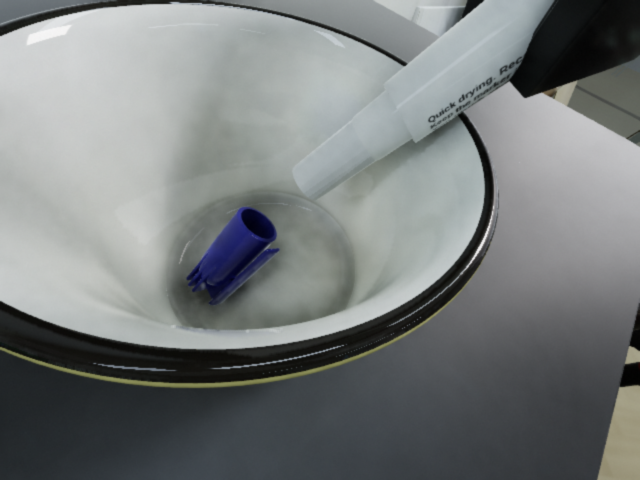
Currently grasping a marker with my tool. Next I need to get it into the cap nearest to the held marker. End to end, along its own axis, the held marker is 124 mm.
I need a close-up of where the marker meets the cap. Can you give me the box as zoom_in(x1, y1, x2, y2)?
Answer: zoom_in(180, 50, 430, 300)
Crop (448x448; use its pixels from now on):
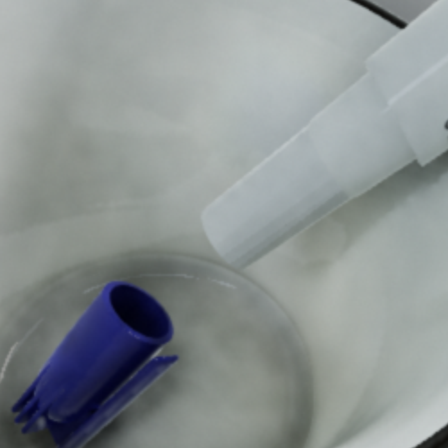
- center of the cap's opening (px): (140, 311)
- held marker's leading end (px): (226, 238)

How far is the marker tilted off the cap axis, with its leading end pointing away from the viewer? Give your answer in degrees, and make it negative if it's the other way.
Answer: 8

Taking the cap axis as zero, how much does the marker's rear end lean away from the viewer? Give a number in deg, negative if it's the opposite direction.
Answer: -8

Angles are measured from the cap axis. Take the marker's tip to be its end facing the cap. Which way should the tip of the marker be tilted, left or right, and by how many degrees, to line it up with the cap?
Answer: Right, 10 degrees

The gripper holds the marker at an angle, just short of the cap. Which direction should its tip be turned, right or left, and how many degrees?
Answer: Right, 10 degrees
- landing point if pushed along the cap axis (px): (147, 323)
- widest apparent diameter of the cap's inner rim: 71 px
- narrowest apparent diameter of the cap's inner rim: 36 px

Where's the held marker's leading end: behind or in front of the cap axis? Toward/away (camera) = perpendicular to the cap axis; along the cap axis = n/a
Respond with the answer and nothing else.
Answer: in front
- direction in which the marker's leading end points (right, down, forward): [-0.77, 0.43, 0.48]
